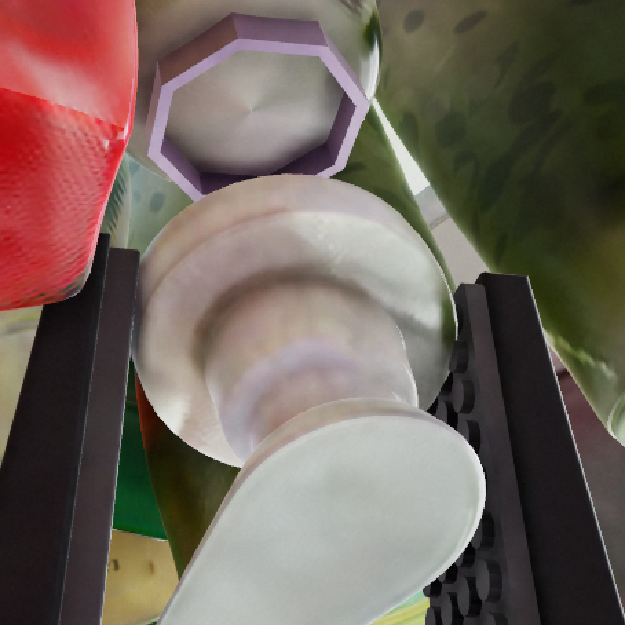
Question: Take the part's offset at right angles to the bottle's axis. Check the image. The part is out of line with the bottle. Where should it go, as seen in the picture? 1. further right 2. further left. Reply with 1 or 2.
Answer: 1
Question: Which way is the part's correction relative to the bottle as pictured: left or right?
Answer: Right
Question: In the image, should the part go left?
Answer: No
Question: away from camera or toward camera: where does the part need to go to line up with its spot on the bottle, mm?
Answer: toward camera, 3.1 mm
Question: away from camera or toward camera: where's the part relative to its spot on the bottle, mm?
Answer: away from camera, 3.1 mm
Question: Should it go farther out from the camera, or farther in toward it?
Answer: Farther in toward the camera, 3.1 mm.
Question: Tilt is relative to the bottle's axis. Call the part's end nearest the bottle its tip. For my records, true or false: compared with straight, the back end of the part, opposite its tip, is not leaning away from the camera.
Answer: True
